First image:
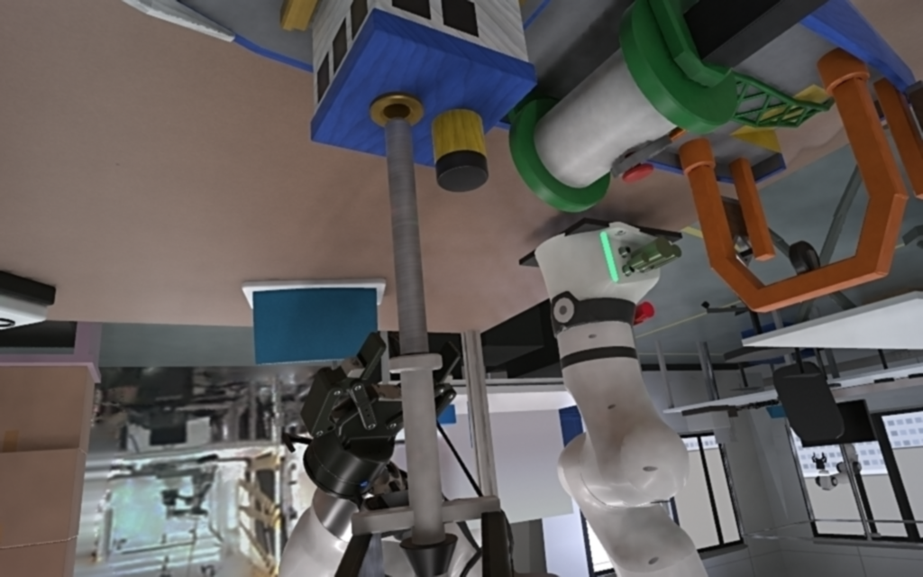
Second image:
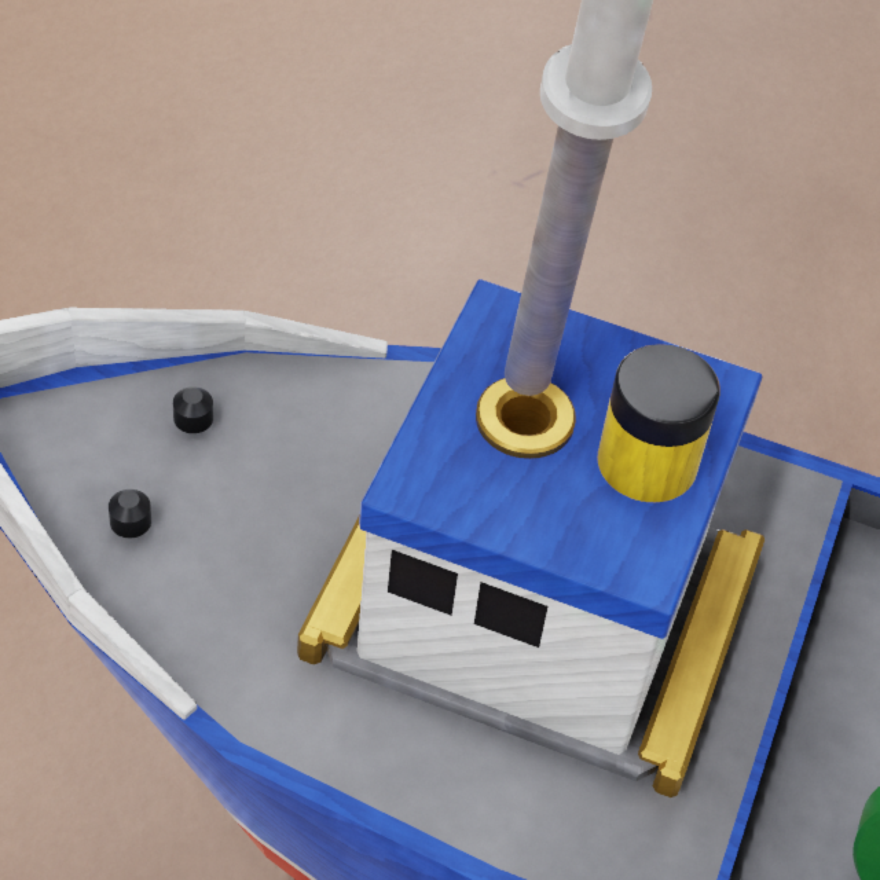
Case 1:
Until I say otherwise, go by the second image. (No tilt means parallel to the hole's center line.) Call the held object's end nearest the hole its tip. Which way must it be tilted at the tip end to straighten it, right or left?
right

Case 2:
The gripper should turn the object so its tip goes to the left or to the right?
So the tip goes to the right.

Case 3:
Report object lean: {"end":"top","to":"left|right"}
{"end":"top","to":"right"}

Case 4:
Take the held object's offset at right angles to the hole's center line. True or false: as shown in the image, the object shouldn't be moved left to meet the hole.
True

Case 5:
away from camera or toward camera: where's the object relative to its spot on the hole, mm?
away from camera, 3.0 mm

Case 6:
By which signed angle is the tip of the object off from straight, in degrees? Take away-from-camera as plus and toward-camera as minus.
+7°

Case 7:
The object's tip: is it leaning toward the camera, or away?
away

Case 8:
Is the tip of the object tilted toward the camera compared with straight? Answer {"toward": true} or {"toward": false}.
{"toward": false}
